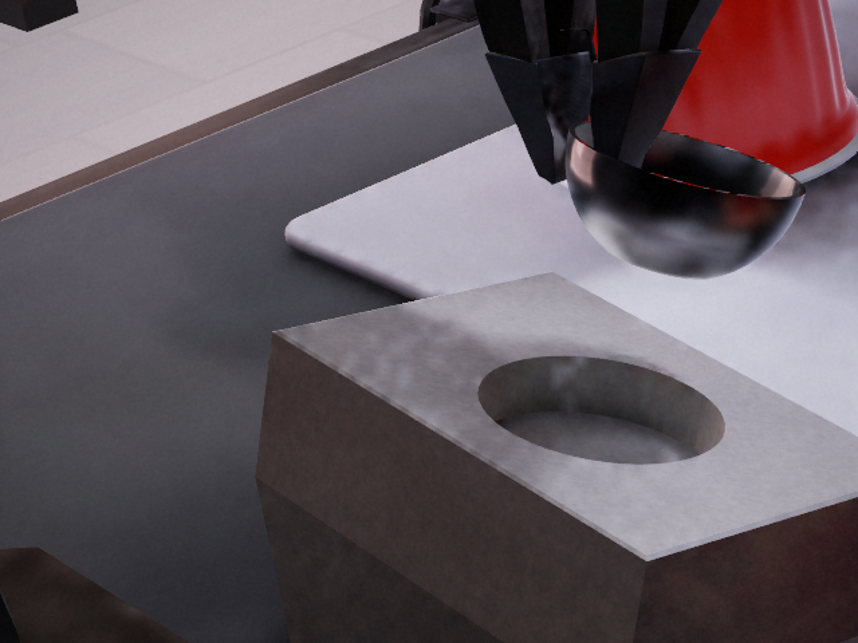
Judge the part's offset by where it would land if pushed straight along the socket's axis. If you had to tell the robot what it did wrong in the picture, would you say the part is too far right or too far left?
I'd say it's too far right.
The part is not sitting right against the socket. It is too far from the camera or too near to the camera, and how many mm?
Too far from the camera, by 14.6 mm.
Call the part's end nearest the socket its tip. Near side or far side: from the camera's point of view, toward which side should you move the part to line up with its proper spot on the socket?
Near side
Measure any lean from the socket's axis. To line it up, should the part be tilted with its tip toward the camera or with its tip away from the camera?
Tilt it 8° with its tip away from the camera.
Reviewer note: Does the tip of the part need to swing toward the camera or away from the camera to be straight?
The tip needs to swing 8° away from the camera.
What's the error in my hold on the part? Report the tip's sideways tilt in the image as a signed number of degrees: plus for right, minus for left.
-6°
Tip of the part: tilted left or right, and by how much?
Left by 6°
